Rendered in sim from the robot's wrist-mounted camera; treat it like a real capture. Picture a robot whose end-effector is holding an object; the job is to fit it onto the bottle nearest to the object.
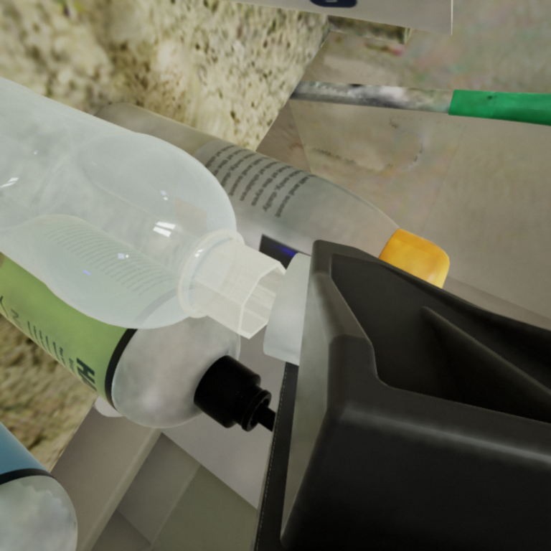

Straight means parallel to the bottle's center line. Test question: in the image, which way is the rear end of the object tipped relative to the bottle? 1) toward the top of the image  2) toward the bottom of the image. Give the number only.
1

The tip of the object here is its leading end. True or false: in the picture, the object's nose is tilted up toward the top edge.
False

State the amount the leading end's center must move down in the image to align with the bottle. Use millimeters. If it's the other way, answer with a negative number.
1.9

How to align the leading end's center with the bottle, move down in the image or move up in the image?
Down

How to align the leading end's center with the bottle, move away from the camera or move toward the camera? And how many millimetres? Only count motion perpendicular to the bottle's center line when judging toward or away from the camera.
Toward, 1.9 mm

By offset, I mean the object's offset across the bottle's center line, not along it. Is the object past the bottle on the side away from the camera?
Yes

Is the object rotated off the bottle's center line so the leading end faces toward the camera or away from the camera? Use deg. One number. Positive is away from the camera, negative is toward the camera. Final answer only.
-12

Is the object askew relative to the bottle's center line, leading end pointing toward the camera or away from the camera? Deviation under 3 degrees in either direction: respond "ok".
Toward
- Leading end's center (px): (282, 303)
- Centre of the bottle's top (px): (264, 301)
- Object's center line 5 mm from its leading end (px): (299, 308)
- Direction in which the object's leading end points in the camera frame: [-0.93, -0.30, 0.19]
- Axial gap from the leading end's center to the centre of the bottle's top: 4.3 mm
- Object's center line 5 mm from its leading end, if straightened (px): (297, 311)
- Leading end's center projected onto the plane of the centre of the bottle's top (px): (269, 296)
